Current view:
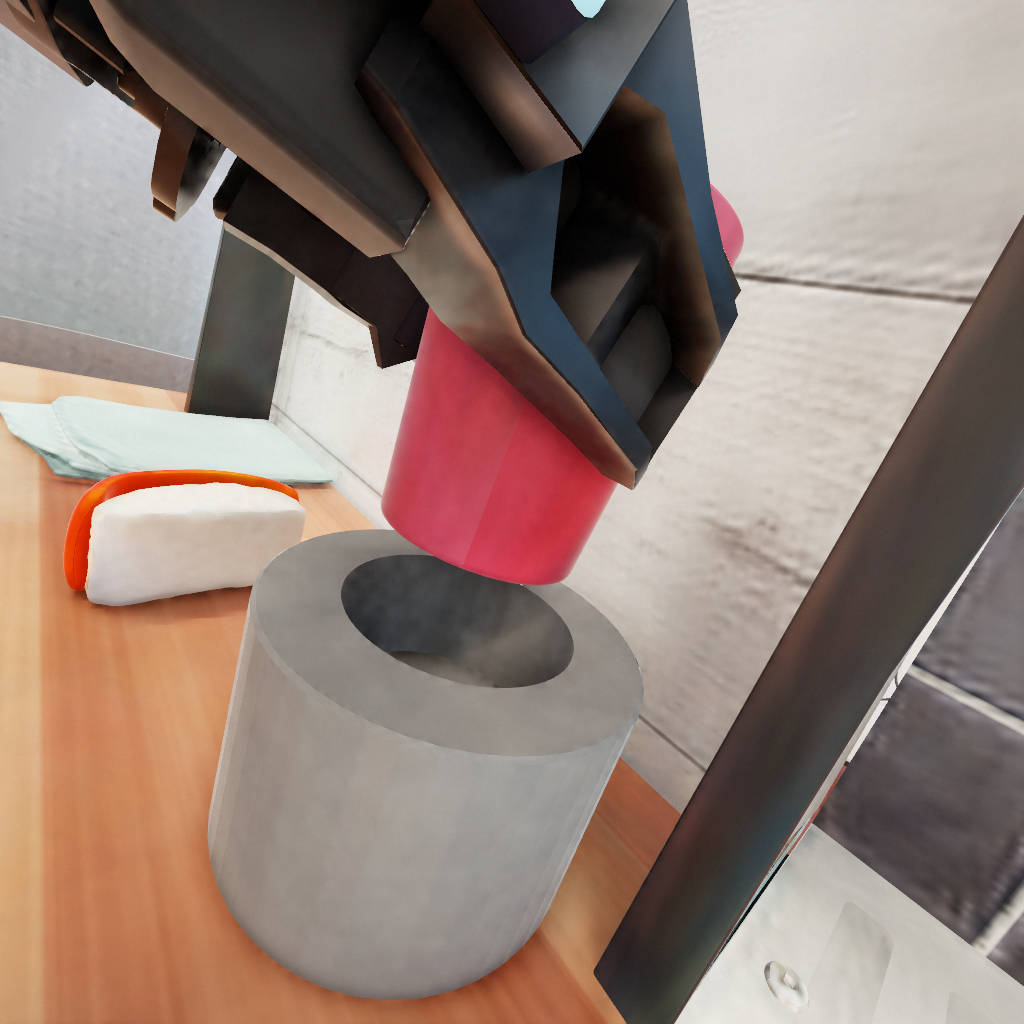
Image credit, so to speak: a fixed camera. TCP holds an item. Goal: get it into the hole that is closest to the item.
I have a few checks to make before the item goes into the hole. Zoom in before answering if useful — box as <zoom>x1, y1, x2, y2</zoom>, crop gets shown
<zoom>220, 340, 640, 760</zoom>
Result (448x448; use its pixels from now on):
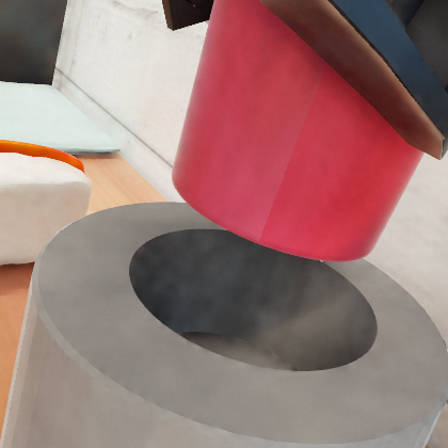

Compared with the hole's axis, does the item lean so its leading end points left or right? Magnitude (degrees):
left, 3°

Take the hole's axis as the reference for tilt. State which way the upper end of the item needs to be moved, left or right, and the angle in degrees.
Left, 3 degrees

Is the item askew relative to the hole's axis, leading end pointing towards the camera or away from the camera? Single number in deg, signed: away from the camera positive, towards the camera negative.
-2

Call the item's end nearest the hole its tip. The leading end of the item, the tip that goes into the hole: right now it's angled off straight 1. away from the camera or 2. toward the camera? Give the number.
2

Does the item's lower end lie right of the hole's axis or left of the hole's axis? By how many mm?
left, 1.5 mm

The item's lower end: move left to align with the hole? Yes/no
no

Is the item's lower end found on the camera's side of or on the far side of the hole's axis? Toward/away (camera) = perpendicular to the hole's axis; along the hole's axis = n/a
far side

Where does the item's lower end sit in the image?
(273, 211)

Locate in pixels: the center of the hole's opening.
(258, 286)

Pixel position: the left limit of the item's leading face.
(173, 173)

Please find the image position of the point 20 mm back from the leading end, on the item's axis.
(318, 94)

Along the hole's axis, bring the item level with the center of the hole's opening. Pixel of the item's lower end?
(251, 280)

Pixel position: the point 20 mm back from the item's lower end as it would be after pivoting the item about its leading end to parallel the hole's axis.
(311, 92)

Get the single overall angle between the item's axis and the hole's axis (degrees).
4°
